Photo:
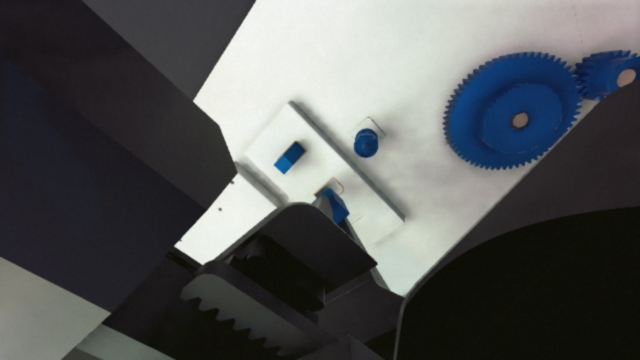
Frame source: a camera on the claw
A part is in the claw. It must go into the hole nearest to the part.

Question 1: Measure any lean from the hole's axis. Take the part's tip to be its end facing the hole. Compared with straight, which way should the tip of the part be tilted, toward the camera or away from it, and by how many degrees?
Toward the camera, 9.4°
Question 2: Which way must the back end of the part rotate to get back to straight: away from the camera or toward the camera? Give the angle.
Away from the camera, 9.4°
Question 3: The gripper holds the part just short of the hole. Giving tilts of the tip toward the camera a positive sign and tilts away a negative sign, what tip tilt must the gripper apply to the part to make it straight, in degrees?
+9.4°
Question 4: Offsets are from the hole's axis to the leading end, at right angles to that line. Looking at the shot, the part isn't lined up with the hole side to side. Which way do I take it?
Right
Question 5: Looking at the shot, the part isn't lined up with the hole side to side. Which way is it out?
Left
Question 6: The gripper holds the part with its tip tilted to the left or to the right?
The tip is tilted to the left.
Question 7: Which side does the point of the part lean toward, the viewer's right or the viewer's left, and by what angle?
The viewer's left, 14.3°
